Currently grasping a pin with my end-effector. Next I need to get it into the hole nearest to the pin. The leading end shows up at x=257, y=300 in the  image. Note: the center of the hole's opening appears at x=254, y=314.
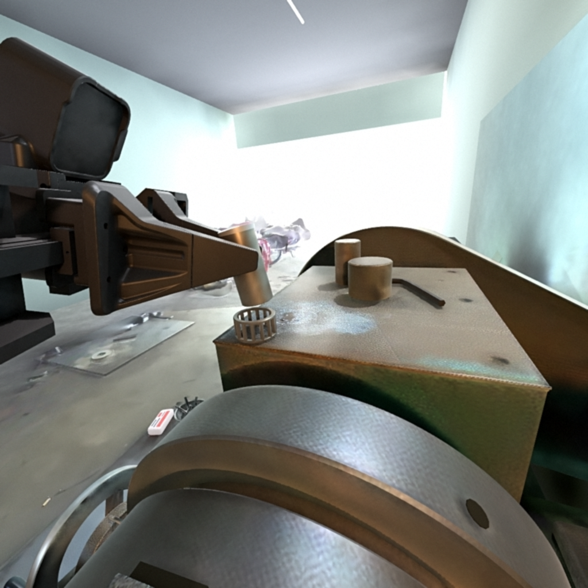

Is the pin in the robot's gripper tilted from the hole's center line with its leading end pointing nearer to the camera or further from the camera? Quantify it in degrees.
3° nearer

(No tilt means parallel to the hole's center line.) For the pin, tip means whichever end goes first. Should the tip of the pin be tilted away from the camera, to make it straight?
Yes

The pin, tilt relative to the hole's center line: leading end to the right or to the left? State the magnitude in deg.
10° right

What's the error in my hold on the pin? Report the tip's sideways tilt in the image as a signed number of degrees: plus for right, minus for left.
10°

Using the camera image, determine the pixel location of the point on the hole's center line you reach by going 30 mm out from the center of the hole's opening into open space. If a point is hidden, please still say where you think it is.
x=248, y=264

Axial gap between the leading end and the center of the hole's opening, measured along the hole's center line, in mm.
4.6 mm

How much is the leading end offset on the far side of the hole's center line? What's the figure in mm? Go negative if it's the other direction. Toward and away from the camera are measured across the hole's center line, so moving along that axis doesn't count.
9.7

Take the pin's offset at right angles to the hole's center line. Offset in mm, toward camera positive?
-9.7 mm

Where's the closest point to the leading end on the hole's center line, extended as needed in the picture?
x=253, y=306
